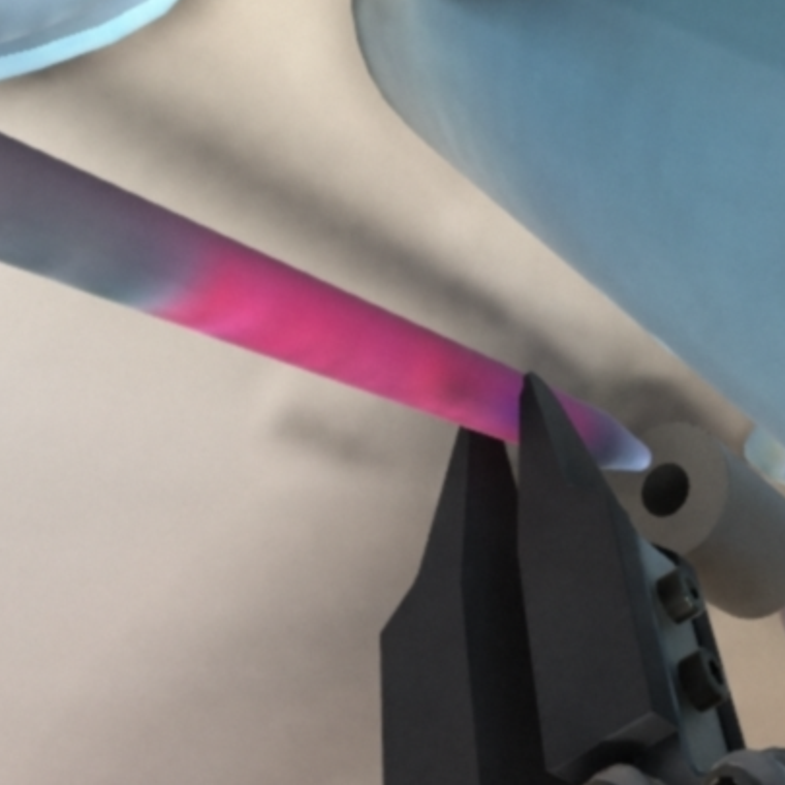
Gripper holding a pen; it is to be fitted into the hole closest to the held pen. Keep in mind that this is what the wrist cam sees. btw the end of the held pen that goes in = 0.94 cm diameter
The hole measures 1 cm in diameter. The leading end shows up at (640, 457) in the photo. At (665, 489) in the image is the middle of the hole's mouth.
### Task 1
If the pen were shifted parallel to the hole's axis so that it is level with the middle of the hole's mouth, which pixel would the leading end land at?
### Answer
(670, 480)
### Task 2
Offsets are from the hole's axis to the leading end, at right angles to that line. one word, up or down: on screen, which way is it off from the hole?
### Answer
up
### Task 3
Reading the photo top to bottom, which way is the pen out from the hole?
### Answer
Toward the top
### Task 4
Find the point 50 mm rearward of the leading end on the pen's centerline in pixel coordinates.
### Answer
(494, 398)
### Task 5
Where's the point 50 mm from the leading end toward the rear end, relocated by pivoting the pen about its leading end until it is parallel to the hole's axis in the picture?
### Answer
(479, 339)
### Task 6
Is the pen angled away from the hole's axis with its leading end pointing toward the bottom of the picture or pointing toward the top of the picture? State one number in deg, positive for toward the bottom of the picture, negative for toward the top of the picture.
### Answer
-6
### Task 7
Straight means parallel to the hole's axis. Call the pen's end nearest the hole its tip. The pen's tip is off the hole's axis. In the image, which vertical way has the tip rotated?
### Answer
Up
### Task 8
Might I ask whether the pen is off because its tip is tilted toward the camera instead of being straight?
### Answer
No
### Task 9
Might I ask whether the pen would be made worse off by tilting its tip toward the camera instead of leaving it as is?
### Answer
No
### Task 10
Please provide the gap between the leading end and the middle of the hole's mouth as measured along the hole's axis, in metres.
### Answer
0.0117 m
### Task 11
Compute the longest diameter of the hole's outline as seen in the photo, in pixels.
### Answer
56 px
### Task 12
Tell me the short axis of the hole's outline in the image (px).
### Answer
45 px
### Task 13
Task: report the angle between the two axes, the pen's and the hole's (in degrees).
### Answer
12°
